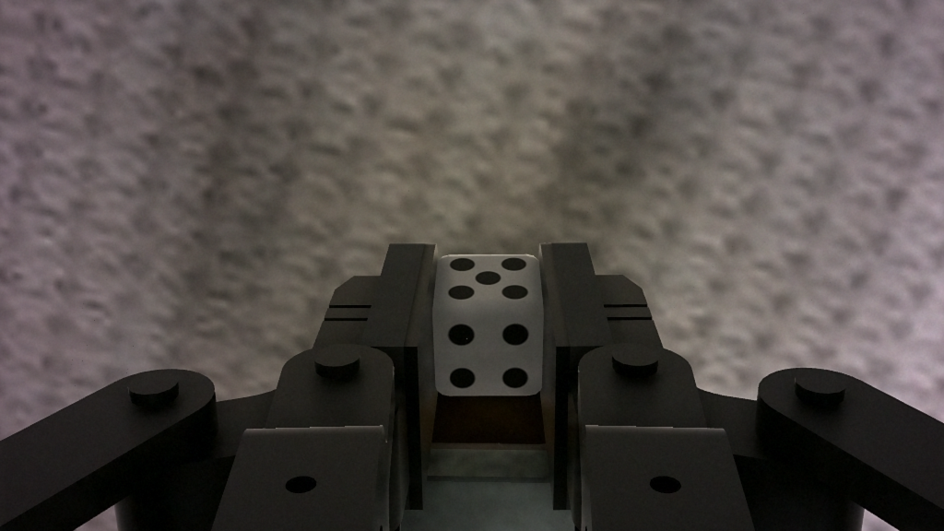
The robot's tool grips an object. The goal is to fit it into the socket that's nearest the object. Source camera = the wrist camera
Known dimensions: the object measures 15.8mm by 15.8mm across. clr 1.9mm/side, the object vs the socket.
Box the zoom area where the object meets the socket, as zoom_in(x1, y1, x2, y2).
zoom_in(250, 190, 570, 510)
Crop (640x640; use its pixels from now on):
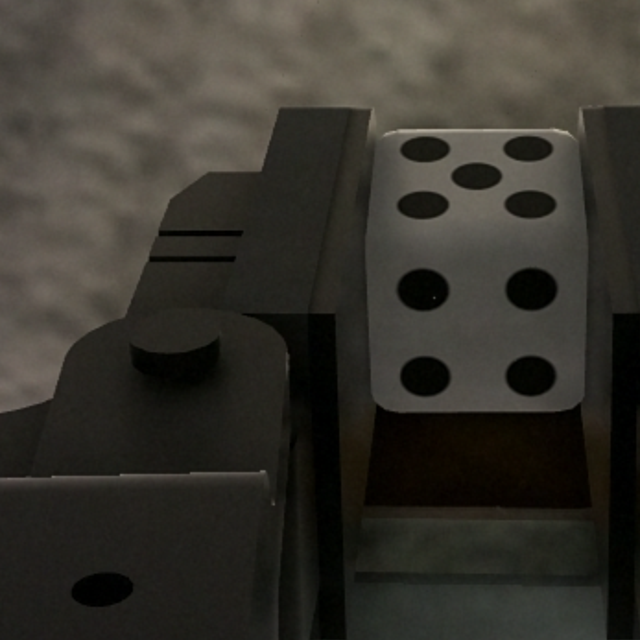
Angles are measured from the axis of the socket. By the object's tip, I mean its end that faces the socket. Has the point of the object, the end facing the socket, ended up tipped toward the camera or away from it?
Away from it
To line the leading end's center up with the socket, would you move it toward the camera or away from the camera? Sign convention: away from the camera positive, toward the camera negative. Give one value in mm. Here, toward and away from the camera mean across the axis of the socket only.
-4.3
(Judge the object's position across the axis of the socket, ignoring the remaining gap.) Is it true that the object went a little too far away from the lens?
Yes
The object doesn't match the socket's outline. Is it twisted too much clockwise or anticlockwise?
anticlockwise
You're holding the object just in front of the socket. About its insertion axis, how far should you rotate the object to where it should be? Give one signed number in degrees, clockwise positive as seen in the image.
+2.0°
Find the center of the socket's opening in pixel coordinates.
x=474, y=447
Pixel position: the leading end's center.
x=478, y=356
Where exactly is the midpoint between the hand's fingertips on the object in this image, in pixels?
x=477, y=269
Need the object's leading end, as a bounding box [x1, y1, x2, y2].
[370, 295, 587, 423]
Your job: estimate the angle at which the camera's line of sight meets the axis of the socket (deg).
65.5°
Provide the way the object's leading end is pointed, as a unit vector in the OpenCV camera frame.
[0.02, 0.85, 0.52]
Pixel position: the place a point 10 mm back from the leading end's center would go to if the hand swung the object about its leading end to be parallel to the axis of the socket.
x=477, y=229
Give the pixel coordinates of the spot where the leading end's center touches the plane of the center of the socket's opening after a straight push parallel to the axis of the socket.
x=478, y=423
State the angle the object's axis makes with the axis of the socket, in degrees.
14.7°
